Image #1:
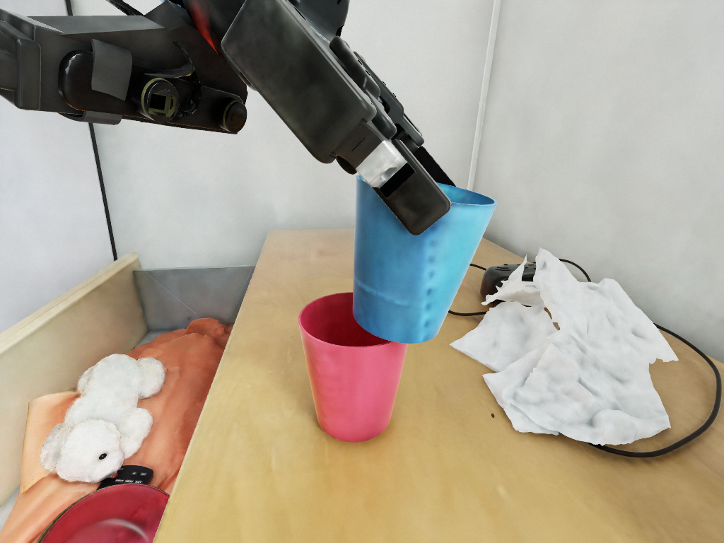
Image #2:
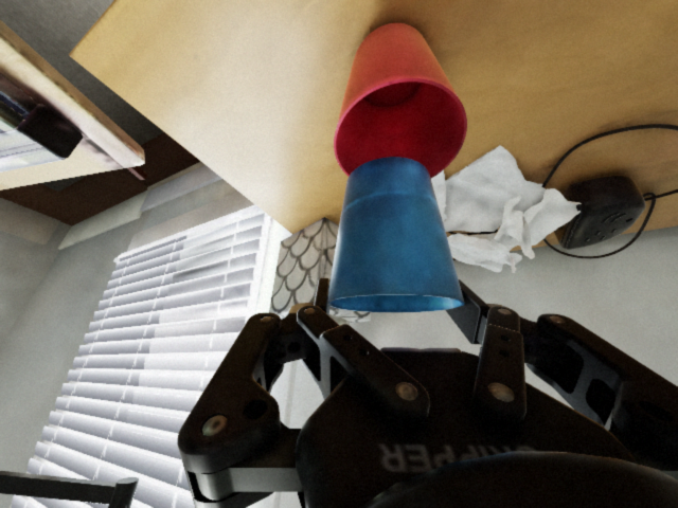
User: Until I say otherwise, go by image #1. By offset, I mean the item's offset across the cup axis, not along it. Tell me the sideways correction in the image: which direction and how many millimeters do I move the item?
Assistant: Left, 26 mm

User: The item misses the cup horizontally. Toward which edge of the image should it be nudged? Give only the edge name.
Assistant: left

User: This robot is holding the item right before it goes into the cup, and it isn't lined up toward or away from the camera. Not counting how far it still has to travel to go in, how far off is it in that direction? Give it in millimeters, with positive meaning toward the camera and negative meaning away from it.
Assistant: +8 mm

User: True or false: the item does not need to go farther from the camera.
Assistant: False

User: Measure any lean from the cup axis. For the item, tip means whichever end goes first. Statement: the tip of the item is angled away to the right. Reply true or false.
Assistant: false

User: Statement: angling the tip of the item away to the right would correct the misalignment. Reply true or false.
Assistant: true

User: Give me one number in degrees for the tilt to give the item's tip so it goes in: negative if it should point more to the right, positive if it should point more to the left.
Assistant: -8°
